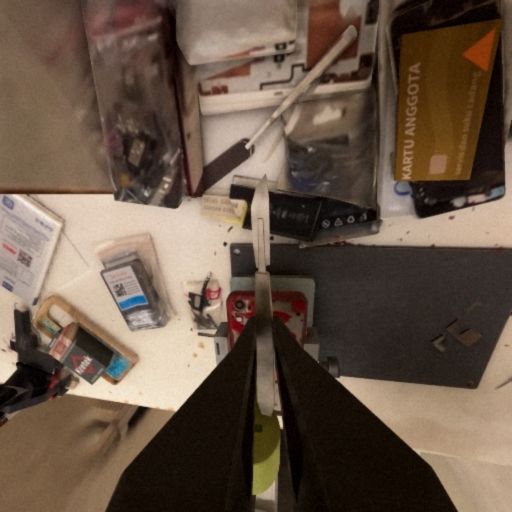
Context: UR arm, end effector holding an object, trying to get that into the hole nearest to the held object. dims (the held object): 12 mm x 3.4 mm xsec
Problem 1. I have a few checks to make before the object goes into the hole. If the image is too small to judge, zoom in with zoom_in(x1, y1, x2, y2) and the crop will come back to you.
zoom_in(220, 360, 320, 460)
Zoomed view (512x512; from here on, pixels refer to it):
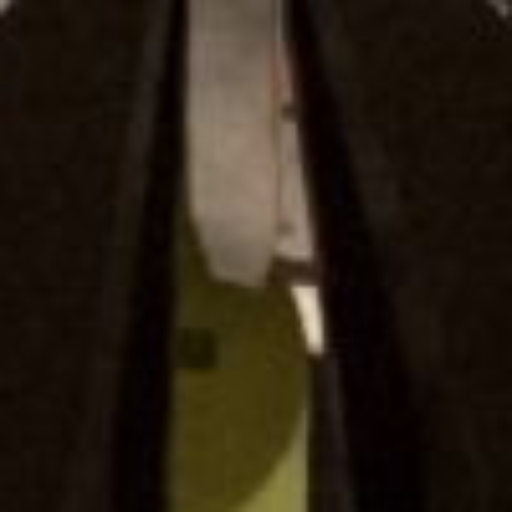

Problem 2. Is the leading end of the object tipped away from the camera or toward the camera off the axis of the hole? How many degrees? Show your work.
Leading end at [239, 274]
30 mm back along its center line: [233, 94]
If it were straight, that would be at [238, 98]
The difference has a component of 4.6 px away from the camera
At about 7.69 px/mm, that's 4.6 / 7.69 = 0.6 mm
Its rear end leans asin(0.6 / 30) = 1° that way, so its leading end points toward the camera
So: Toward, 1°

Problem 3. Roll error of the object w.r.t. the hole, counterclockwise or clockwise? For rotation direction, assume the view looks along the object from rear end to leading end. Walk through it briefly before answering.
Across its leading end, its midline runs from [211, 267] to [267, 281]
Matched to the hole, that would run from [211, 271] to [267, 276]
So it's rolled about 9° clockwise
So: Clockwise

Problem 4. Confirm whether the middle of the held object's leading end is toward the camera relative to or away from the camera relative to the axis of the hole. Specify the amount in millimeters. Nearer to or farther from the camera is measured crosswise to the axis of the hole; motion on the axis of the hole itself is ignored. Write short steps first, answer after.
Leading end at [239, 274], hole at [167, 346]
Gap along the axis ≈ 8.0 mm
Pushed straight in, it lands at [239, 316]
Its miss has a component of 28.2 px away from the camera
Scale that way ≈ 8.86 px/mm
Offset = 28.2 / 8.86 = 3.2 mm
So: Away, 3.2 mm

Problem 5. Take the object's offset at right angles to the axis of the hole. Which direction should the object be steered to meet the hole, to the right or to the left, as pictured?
It should be steered to the left.

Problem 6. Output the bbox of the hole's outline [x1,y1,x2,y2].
[115, 321, 219, 372]
